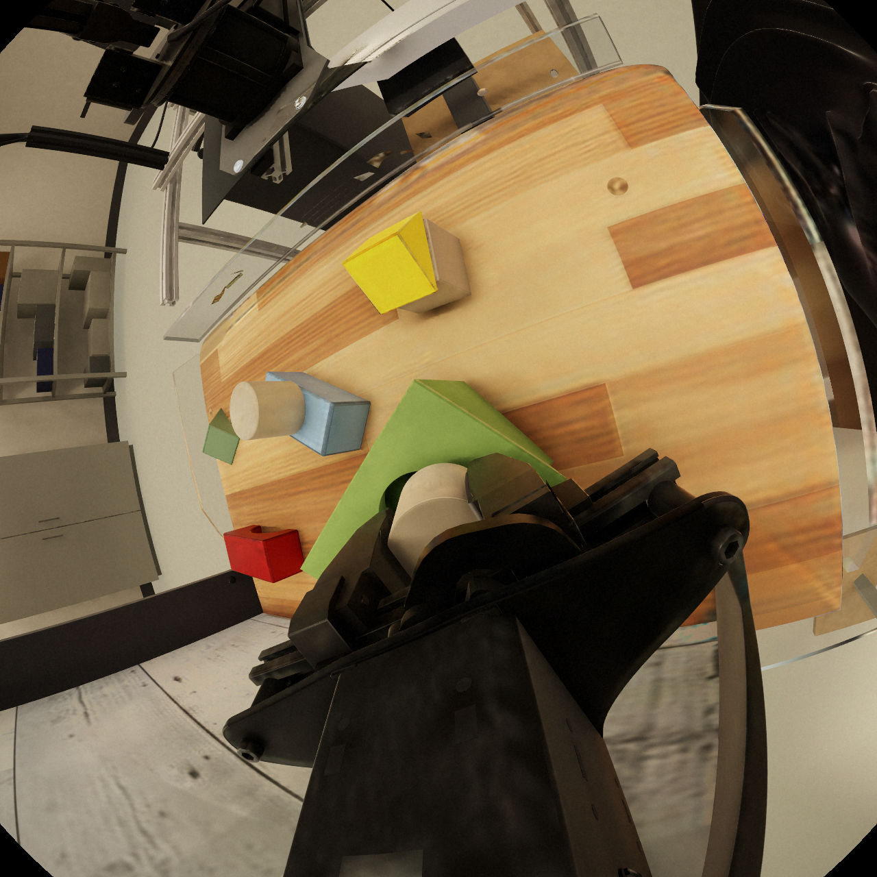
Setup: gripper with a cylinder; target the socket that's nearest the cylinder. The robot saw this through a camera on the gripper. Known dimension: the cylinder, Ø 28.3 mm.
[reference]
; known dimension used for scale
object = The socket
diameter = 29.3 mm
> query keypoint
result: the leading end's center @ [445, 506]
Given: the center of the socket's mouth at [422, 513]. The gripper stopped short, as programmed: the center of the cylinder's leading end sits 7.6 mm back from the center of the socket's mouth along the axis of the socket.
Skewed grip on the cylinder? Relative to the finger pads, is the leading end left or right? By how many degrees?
0°
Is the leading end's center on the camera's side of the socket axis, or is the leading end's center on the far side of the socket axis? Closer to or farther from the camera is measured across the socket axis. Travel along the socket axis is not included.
Camera's side
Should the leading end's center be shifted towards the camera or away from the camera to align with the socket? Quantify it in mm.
5.1 mm away
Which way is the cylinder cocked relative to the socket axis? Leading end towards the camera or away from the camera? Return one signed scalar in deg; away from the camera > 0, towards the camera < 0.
-4
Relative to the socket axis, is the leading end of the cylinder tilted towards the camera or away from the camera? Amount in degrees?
4° towards
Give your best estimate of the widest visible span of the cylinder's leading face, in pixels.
92
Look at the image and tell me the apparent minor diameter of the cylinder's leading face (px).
84
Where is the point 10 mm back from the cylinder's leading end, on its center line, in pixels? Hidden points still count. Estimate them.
[445, 519]
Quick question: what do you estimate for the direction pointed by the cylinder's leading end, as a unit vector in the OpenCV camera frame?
[0.01, -0.22, 0.98]
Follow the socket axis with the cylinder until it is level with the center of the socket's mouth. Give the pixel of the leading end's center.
[444, 499]
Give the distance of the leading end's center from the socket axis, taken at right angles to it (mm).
8.8
